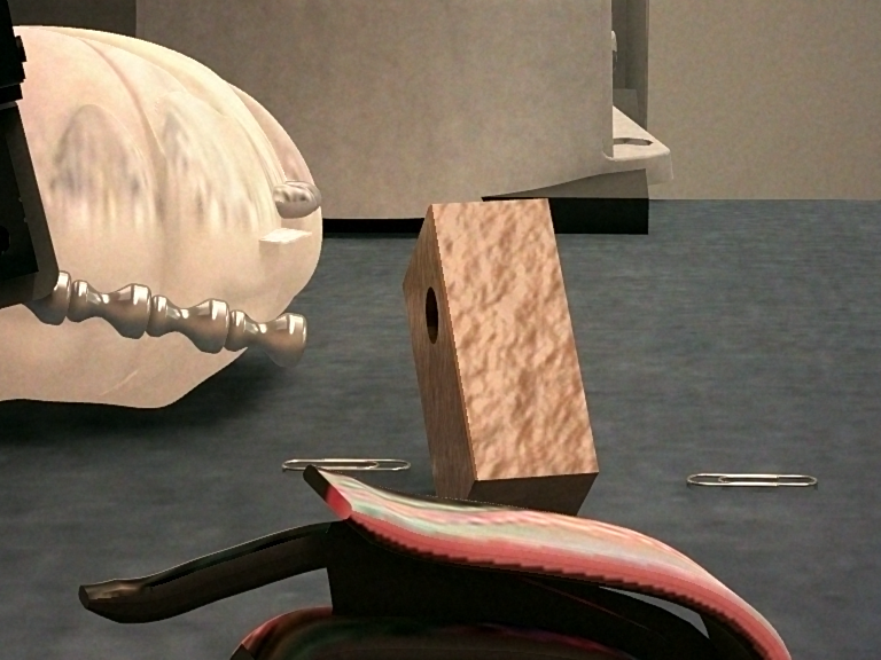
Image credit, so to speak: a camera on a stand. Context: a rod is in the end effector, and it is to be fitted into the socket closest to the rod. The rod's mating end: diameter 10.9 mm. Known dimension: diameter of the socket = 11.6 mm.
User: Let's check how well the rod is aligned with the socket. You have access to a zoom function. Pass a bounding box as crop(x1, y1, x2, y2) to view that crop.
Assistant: crop(100, 110, 480, 490)
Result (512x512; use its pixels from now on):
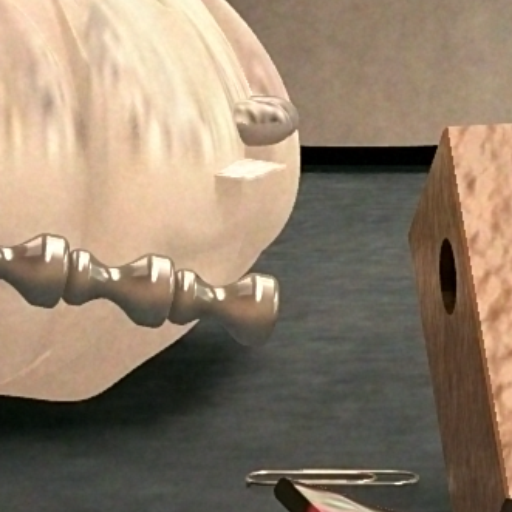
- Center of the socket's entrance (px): (447, 276)
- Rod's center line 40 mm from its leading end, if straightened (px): (2, 327)
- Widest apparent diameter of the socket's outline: 77 px
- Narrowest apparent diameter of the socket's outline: 17 px
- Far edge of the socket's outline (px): (439, 277)
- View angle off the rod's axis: 76°
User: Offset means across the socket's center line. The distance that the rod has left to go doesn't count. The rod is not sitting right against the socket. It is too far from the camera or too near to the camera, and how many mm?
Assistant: Too far from the camera, by 3.2 mm.
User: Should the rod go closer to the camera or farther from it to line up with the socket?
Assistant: Closer
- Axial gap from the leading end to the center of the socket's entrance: 26.6 mm
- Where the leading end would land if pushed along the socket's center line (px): (444, 302)
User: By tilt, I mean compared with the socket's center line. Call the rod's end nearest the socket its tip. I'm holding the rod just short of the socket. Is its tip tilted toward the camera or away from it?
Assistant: Away from the camera.
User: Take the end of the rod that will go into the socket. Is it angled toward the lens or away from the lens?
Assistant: Away from the lens
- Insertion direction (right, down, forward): [0.97, -0.06, 0.22]
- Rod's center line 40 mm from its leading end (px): (8, 266)
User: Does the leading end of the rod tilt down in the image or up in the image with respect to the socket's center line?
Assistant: Down
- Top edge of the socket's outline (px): (445, 237)
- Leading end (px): (270, 312)
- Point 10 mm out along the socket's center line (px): (382, 280)
